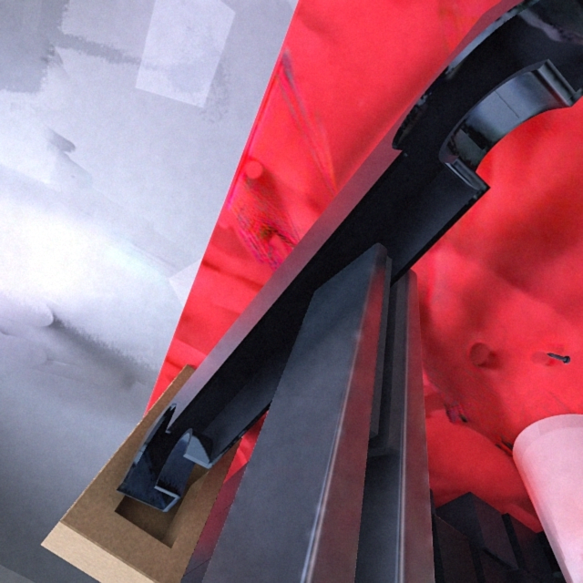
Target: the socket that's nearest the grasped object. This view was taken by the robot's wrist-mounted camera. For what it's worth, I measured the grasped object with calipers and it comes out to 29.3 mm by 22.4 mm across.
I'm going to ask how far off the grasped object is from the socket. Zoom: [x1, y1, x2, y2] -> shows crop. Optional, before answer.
[30, 273, 340, 583]
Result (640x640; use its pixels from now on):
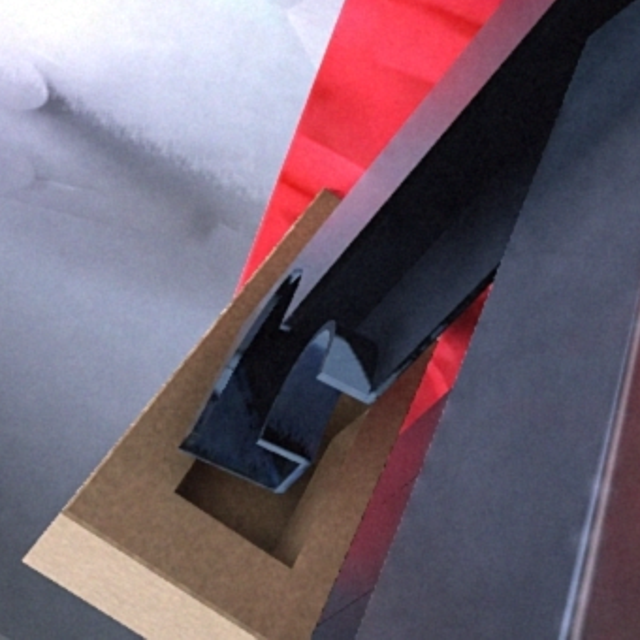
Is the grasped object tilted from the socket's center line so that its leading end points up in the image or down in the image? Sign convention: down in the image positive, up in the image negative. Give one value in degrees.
8.0
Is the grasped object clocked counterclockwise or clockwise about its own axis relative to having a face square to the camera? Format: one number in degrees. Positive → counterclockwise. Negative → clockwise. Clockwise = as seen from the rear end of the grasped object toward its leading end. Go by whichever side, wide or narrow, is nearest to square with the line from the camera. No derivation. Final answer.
18.1
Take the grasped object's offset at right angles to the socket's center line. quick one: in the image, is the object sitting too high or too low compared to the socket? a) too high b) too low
a
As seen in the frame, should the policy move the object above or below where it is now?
Below
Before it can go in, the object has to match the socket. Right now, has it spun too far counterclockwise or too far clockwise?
counterclockwise
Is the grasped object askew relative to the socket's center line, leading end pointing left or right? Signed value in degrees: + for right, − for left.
-1.4
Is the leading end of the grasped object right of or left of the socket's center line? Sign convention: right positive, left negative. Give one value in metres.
-0.0094
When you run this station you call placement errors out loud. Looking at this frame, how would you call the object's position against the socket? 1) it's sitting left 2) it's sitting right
1
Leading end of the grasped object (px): (260, 403)
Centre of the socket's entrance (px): (283, 444)
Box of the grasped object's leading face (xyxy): [176, 324, 326, 495]
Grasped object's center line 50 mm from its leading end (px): (382, 265)
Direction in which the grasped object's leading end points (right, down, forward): [-0.61, 0.71, 0.35]
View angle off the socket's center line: 26.9 degrees
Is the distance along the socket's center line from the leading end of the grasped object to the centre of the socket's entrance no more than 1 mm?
No
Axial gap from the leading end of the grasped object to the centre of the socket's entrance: 0.0065 m
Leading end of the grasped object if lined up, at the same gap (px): (295, 433)
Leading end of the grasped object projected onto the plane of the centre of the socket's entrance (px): (248, 415)
